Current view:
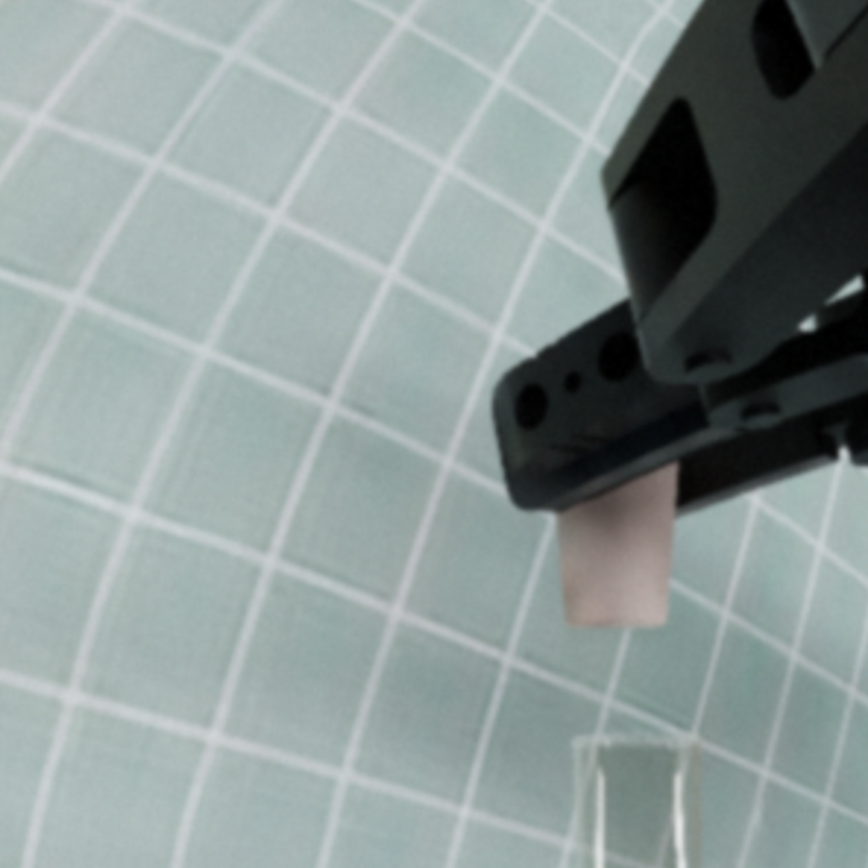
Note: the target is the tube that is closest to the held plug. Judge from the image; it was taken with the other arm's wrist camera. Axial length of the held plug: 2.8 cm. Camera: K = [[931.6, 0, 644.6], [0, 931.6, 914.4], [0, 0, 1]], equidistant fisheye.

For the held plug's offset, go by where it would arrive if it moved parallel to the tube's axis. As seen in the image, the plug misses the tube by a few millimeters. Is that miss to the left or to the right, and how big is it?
To the left, 3 mm
